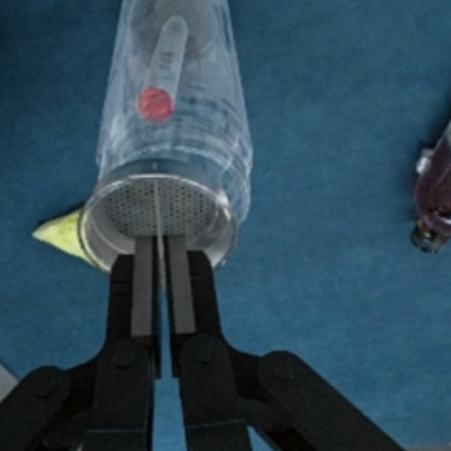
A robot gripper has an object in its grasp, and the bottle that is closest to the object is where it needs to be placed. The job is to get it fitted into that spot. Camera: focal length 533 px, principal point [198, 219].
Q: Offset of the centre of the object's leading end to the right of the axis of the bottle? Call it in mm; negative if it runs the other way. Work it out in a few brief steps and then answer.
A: Leading end at [159, 208], bottle at [174, 206]
Gap along the axis ≈ 22.7 mm
Pushed straight in, it lands at [161, 166]
Its miss has a component of 14.4 px to the left
Scale that way ≈ 2.64 px/mm
Offset = 14.4 / 2.64 = 5.5 mm
Answer: -5.5
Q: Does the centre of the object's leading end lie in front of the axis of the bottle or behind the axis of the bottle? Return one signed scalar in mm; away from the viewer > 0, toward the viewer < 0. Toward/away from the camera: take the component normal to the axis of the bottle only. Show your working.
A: Leading end at [159, 208], bottle at [174, 206]
Gap along the axis ≈ 22.7 mm
Pushed straight in, it lands at [161, 166]
Its miss has a component of 39.8 px toward the viewer
Scale that way ≈ 1.99 px/mm
Offset = 39.8 / 1.99 = 20.0 mm
Answer: -20.0
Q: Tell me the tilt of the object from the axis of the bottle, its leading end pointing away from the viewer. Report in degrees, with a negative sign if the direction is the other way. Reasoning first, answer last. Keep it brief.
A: If it were straight, the object would be seen about 43° from end-on
It's seen about 42° from end-on
Its back end leans 43 - 42 = 1° toward the viewer, so its leading end points away from the viewer
Answer: 1
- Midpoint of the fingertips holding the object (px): [161, 270]
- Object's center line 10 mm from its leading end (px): [158, 229]
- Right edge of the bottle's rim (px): [242, 207]
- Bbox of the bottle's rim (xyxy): [106, 152, 242, 252]
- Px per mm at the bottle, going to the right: 2.5
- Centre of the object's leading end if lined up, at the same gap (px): [174, 248]
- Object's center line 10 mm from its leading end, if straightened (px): [158, 229]
